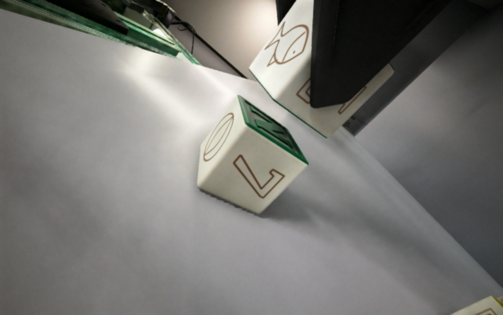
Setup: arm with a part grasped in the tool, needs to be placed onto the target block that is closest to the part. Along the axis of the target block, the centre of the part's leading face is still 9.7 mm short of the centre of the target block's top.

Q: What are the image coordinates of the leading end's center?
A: (286, 103)

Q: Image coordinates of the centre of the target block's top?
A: (271, 126)

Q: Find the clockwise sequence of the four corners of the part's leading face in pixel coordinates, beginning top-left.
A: (246, 68), (295, 105), (328, 140), (271, 100)

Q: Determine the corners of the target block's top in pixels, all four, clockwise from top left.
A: (237, 92), (288, 128), (311, 165), (245, 122)

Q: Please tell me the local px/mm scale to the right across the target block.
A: 2.6

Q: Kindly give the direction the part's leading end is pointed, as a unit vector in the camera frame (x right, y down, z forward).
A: [-0.61, 0.71, 0.37]

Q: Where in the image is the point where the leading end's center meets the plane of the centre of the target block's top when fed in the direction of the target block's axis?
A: (269, 122)

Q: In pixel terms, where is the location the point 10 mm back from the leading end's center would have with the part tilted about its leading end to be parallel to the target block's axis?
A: (304, 81)

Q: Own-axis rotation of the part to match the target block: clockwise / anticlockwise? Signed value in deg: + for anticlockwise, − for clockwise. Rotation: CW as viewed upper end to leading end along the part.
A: -9

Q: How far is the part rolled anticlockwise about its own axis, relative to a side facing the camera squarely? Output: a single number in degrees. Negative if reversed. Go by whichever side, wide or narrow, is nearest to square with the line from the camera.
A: 34

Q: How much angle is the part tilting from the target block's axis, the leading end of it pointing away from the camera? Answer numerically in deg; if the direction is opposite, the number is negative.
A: 0

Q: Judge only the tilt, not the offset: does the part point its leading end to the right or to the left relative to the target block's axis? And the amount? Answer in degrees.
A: 0°

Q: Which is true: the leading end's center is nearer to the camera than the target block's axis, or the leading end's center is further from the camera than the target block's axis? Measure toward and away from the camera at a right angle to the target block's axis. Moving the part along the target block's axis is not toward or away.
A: Further
